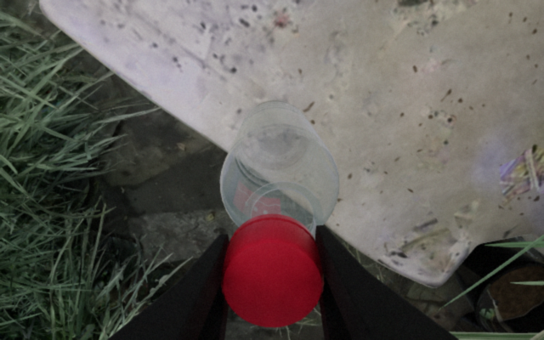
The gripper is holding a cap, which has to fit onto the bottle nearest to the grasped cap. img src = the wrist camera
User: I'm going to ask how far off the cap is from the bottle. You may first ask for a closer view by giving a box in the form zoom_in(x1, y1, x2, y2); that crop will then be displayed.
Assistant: zoom_in(170, 160, 350, 340)
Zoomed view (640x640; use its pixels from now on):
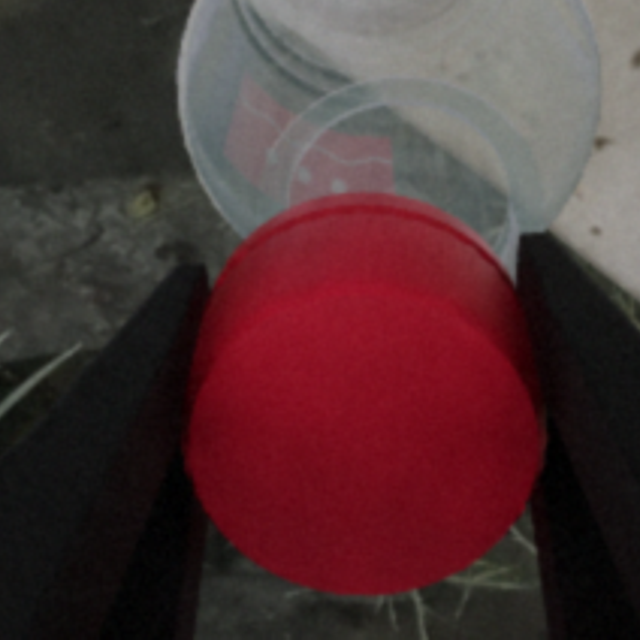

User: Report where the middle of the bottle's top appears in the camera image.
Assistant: (406, 287)

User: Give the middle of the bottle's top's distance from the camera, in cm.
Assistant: 11.7 cm

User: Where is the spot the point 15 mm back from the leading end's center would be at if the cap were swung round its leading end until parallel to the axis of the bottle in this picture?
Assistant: (366, 436)

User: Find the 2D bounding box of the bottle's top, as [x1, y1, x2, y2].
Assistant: [284, 174, 530, 391]

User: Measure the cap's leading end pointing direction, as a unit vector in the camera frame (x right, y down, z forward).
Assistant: [0.01, -0.28, 0.96]

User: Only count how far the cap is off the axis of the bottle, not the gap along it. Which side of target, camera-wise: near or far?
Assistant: Far.

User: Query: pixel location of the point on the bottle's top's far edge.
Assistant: (411, 393)

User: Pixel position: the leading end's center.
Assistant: (364, 339)

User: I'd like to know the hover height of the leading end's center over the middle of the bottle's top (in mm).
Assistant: 3.5 mm

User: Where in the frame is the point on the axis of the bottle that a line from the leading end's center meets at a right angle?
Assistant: (408, 305)

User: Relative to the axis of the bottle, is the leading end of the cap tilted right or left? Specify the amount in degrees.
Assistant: right, 0.8 degrees

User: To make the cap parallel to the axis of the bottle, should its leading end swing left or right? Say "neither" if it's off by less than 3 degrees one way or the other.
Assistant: neither

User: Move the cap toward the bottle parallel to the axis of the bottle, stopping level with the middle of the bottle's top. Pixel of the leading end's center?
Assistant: (364, 320)
